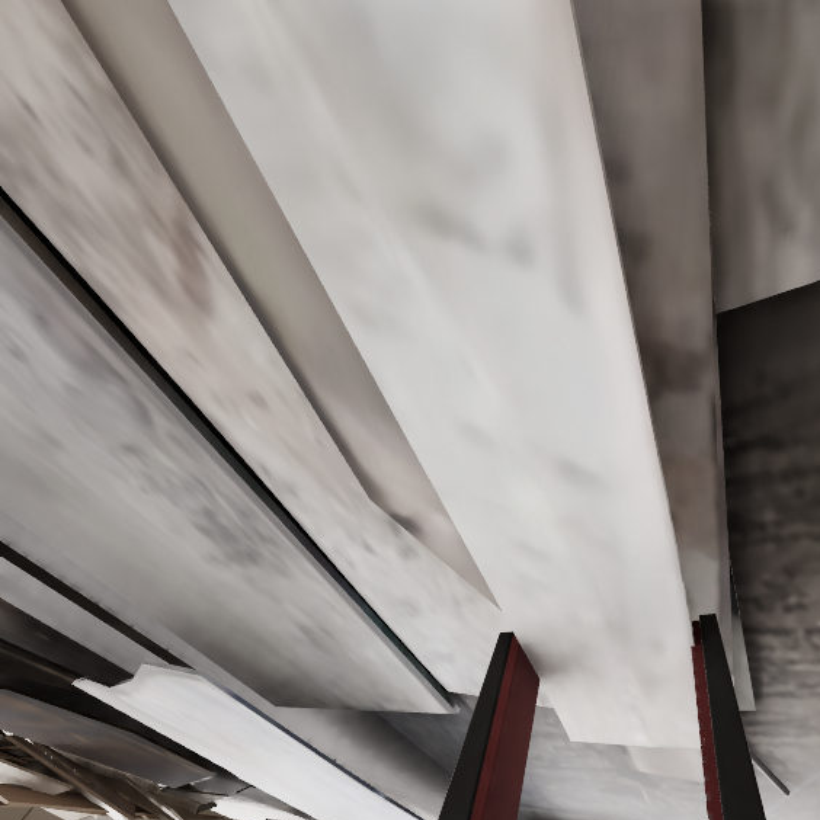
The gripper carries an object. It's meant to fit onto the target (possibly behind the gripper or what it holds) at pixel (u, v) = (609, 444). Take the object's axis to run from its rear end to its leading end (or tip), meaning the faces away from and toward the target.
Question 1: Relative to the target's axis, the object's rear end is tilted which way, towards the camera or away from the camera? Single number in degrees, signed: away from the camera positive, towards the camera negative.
-1.2

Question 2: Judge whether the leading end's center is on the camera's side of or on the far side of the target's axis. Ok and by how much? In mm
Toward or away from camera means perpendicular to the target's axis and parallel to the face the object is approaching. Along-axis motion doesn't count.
far side, 9.2 mm

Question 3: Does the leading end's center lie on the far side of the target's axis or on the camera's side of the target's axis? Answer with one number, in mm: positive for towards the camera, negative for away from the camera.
-9.2

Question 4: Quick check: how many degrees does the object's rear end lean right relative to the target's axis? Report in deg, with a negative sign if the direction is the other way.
-1.3

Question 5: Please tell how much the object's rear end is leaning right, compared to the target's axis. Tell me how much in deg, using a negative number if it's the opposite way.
-1.3
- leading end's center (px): (559, 524)
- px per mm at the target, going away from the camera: 3.4
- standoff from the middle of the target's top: 22.2 mm
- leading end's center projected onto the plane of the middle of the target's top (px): (575, 465)
